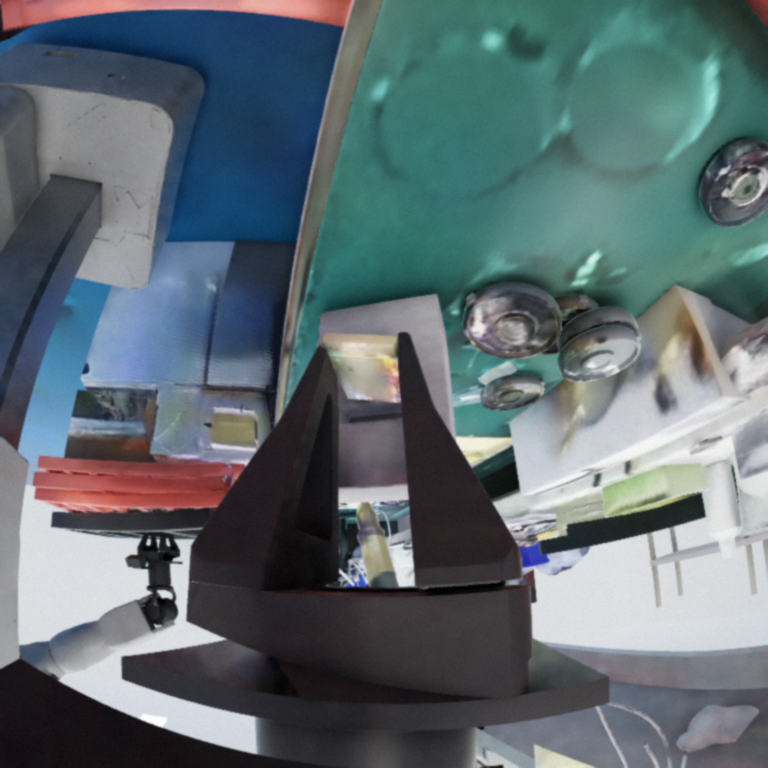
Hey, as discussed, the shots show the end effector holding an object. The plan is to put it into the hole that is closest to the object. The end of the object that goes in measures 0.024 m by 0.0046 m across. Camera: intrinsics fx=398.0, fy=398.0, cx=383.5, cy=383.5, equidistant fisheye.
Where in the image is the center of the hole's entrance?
[371, 411]
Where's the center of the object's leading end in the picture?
[379, 397]
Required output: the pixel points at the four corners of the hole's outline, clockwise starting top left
[338, 405], [405, 398], [406, 417], [337, 424]
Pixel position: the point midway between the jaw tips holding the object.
[365, 347]
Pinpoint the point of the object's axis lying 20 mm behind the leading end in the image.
[366, 364]
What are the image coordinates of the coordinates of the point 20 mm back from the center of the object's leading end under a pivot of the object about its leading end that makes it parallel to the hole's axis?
[363, 372]
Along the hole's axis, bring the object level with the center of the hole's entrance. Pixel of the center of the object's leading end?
[383, 403]
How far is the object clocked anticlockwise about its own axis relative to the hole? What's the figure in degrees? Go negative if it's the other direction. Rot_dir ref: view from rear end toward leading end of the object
-11
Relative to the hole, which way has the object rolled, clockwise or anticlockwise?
clockwise
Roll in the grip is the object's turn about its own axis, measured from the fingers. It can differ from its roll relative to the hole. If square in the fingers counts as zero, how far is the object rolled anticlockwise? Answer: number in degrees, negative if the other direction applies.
-12
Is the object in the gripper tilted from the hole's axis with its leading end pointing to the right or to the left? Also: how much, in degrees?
3° left
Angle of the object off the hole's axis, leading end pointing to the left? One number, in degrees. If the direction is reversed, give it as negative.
3
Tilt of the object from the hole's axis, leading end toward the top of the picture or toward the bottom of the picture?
down
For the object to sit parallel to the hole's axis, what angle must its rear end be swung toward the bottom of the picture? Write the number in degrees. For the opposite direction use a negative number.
8
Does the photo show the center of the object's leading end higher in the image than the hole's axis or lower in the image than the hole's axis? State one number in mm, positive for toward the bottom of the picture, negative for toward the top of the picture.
-2.7
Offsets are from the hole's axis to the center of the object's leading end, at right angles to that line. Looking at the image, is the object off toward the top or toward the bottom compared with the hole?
It's off toward the top of the image.
